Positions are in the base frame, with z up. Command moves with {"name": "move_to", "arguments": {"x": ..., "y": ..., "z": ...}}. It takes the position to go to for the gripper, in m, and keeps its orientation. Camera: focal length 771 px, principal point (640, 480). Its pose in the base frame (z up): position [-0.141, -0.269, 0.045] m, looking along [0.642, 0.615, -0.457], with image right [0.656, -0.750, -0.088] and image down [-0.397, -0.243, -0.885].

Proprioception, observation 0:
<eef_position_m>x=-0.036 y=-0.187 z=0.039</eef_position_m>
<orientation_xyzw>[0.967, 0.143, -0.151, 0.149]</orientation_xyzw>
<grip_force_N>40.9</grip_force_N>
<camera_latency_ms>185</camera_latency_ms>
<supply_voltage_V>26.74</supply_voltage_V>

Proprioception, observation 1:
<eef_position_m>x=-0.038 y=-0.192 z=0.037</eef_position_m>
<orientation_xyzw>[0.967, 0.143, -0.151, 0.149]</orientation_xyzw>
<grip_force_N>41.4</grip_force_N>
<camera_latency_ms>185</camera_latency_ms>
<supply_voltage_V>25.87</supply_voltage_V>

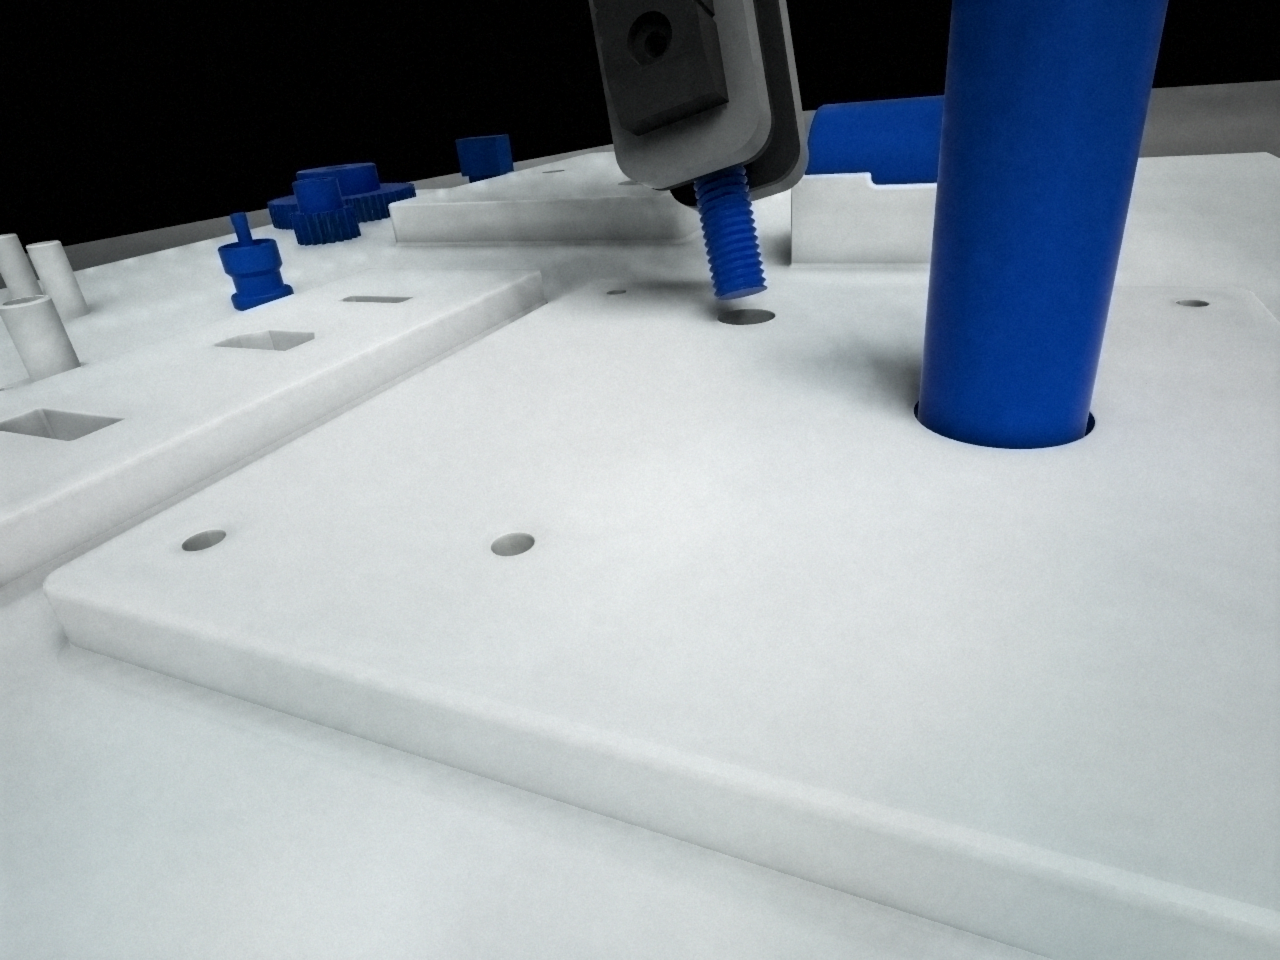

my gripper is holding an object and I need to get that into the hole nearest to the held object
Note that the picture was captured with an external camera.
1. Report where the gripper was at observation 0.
x=-0.036 y=-0.187 z=0.039
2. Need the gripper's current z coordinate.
0.037
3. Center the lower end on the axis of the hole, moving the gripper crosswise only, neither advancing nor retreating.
{"name": "move_to", "arguments": {"x": -0.036, "y": -0.191, "z": 0.037}}
